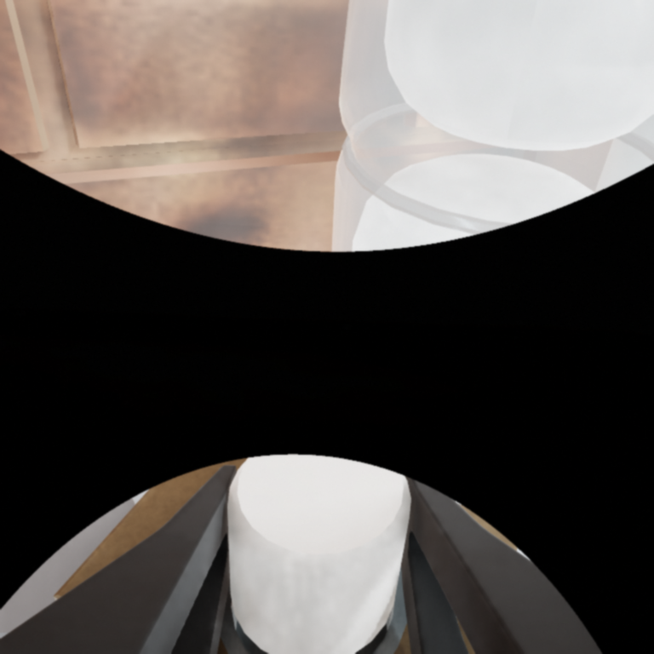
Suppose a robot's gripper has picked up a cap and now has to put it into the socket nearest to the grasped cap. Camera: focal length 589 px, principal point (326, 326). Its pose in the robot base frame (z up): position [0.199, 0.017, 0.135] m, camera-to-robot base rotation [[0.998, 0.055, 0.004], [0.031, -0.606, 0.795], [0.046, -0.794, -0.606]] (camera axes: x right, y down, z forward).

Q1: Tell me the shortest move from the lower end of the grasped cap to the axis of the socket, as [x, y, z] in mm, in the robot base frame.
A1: [0.2, 0.3, 0.0]

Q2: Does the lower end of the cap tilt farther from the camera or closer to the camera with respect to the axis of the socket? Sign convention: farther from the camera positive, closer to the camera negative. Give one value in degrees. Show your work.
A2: If it were straight, the cap would be seen about 29° from end-on
It's seen about 36° from end-on
Its back end leans 36 - 29 = 7° farther from the camera, so its lower end points closer to the camera
Final answer: -7

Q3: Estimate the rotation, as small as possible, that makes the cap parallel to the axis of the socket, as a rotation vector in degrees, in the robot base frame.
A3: [7, 0, 0]

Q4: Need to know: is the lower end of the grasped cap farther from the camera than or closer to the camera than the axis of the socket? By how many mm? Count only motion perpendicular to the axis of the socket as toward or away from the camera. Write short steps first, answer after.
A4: Lower end at (314, 578), socket at (314, 589)
Gap along the axis ≈ 5.0 mm
Pushed straight in, it lands at (313, 590)
Its miss has a component of 1.1 px closer to the camera
Scale that way ≈ 4.28 px/mm
Offset = 1.1 / 4.28 = 0.3 mm
Final answer: Closer, 0.3 mm

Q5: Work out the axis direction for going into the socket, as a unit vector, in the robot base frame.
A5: [0.00, 0.00, -1.00]

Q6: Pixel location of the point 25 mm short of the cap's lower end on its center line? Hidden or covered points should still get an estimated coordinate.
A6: (319, 498)

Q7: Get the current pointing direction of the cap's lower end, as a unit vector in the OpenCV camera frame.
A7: [-0.05, 0.86, 0.51]

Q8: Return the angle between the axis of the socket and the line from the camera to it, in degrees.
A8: 29°

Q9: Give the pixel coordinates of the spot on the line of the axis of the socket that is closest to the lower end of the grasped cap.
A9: (315, 577)

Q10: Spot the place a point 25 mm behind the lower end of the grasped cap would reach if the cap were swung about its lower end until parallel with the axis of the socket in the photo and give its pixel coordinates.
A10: (318, 510)

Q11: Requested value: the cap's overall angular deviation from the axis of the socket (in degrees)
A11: 7°
